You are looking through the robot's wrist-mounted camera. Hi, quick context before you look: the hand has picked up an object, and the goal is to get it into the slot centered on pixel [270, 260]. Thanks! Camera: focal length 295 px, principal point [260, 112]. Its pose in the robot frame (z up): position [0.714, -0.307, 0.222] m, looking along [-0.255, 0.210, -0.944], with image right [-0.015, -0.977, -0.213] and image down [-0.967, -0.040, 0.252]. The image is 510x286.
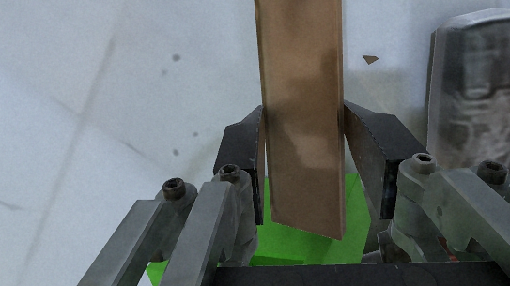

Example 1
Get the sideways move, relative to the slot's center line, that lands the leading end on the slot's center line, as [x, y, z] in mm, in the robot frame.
[-6.4, 20.9, 3.7]
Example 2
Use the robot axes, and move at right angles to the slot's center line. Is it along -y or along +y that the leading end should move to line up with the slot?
+y
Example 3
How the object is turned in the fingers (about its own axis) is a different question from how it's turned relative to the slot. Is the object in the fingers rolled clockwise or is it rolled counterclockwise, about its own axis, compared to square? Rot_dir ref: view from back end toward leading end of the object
clockwise
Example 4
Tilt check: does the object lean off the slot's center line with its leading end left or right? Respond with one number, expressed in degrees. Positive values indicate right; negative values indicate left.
-13
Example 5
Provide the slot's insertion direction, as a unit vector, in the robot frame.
[-0.96, -0.29, 0.00]
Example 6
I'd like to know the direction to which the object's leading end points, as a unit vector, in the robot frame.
[-1.00, -0.07, 0.03]
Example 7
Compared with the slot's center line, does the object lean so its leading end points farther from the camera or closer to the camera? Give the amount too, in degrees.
farther, 3 degrees
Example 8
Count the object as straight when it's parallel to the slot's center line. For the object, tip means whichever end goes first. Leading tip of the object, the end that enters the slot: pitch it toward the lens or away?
Toward the lens
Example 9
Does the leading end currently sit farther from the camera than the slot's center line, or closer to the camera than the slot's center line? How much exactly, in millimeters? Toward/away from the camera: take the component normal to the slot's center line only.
closer, 3.6 mm
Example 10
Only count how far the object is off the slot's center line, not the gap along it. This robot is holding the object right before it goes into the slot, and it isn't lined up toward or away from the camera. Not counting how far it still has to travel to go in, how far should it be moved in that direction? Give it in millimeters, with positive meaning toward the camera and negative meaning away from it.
-3.6 mm
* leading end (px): [307, 227]
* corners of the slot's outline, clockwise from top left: [246, 250], [306, 256], [299, 272], [236, 264]
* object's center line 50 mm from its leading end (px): [302, 124]
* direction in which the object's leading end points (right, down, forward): [0.08, 0.97, 0.21]
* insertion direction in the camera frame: [0.30, 0.94, 0.18]
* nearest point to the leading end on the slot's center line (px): [262, 238]
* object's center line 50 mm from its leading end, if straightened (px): [276, 128]
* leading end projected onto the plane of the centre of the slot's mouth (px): [314, 249]
